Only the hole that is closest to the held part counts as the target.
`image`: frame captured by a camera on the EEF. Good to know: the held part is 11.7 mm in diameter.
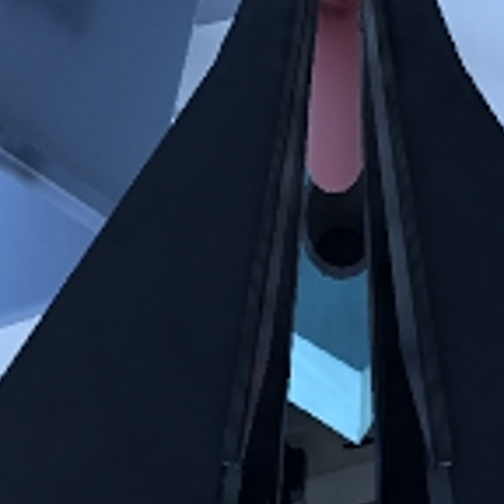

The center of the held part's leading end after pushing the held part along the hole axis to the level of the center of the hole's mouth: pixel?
[333, 226]
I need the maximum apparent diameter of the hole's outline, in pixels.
101 px
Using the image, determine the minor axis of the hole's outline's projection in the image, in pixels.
72 px
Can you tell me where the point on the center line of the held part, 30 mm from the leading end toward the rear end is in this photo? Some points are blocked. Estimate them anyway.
[336, 55]
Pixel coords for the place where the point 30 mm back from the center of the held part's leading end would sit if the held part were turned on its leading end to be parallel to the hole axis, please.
[336, 59]
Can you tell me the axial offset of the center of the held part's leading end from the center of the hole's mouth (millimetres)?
23.0 mm
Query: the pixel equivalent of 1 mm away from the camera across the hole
6.4
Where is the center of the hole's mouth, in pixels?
[341, 213]
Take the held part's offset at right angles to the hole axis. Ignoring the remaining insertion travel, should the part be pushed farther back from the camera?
Yes.
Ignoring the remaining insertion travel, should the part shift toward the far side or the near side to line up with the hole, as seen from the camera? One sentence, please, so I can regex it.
It should shift toward the far side.
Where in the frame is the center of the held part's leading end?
[334, 160]
